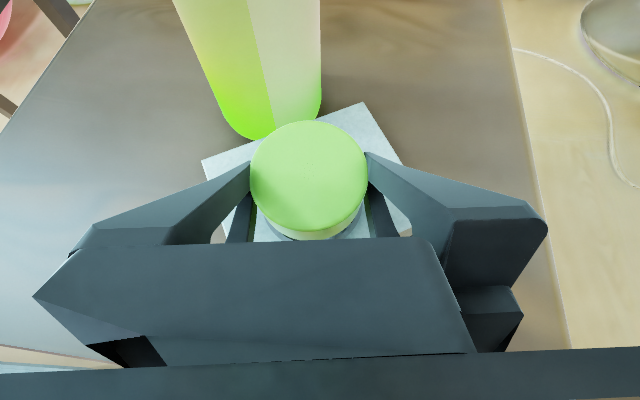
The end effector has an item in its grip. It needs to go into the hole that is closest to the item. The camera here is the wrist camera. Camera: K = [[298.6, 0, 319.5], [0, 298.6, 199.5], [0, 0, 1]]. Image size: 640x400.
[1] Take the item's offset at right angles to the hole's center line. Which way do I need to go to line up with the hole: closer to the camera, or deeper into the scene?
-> Deeper into the scene.
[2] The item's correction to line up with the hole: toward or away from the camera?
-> Away
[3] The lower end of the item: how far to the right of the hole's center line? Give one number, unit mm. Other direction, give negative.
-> 0
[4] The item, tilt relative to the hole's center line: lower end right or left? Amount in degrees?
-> Right, 1°
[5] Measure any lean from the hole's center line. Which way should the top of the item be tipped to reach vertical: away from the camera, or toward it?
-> away
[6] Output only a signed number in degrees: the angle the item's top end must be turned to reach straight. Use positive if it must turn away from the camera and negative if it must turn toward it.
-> 5
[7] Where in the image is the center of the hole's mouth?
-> [312, 199]
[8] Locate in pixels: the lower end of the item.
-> [310, 190]
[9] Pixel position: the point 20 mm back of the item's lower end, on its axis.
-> [308, 173]
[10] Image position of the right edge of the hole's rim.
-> [357, 196]
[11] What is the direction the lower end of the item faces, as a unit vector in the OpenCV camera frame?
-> [0.01, 0.31, 0.95]
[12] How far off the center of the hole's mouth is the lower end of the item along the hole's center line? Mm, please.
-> 22 mm
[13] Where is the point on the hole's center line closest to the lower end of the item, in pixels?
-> [310, 181]
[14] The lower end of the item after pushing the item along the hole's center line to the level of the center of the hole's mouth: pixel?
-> [312, 207]
